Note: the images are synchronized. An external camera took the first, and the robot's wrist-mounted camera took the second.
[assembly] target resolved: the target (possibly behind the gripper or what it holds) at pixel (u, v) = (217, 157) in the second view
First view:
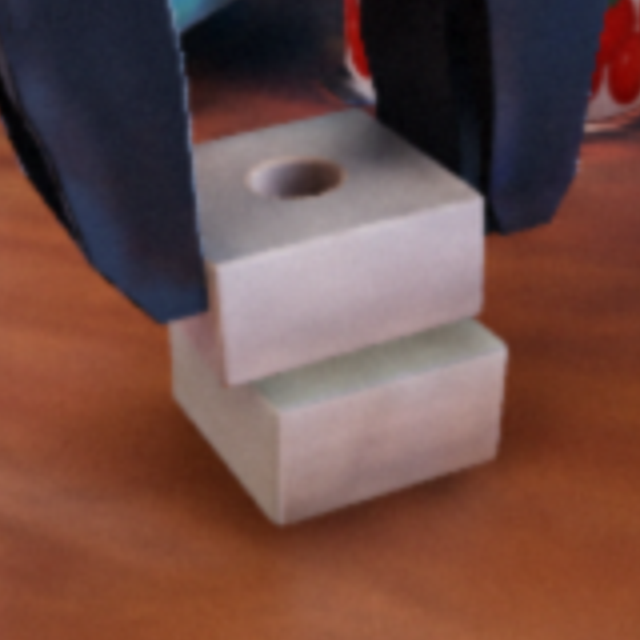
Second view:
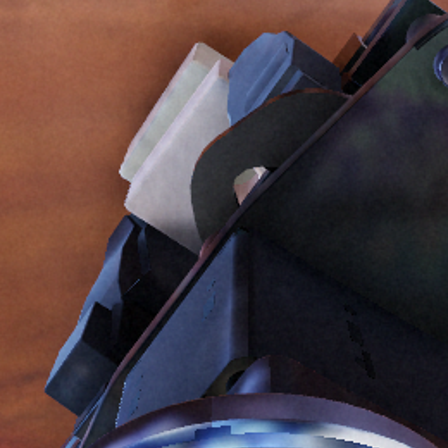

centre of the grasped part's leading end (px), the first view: (301, 291)
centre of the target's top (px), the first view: (332, 315)
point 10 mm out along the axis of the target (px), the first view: (332, 236)
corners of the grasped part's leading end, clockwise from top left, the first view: (133, 270), (363, 211), (485, 315), (223, 391)
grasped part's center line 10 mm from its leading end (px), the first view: (297, 213)
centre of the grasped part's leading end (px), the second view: (236, 161)
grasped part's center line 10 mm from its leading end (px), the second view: (236, 178)
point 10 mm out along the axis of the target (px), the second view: (214, 177)
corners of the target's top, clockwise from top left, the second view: (192, 57), (321, 138), (241, 249), (115, 175)
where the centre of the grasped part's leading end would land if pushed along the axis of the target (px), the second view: (236, 157)
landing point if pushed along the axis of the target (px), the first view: (301, 307)
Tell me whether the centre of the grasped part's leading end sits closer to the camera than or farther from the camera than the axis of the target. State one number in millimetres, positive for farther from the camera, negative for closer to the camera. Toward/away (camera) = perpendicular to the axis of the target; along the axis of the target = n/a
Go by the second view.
-0.6
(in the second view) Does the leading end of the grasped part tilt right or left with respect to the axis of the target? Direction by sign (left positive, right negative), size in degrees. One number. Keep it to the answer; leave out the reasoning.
1
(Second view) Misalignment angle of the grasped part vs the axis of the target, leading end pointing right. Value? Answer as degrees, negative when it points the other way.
-1
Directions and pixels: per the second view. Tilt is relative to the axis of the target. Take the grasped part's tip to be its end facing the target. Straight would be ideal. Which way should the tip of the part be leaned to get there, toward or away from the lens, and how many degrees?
Toward the lens, 3°
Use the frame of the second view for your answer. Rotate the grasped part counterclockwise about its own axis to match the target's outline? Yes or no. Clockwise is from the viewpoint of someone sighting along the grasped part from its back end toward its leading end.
yes
